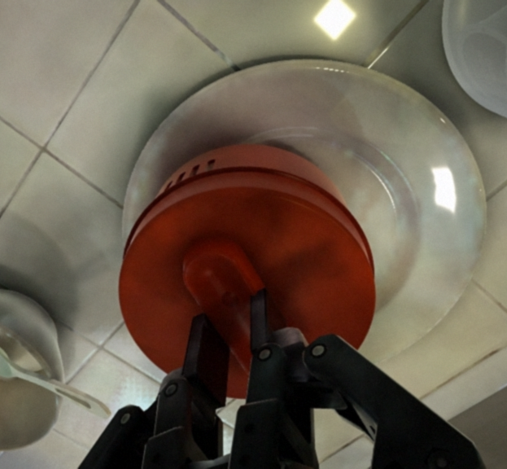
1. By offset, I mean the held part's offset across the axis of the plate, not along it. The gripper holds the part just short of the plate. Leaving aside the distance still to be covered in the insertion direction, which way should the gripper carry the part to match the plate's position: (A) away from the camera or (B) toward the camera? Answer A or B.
A
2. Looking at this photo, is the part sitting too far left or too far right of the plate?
It's sitting too far left.
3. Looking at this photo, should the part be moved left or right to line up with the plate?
It should be moved right.
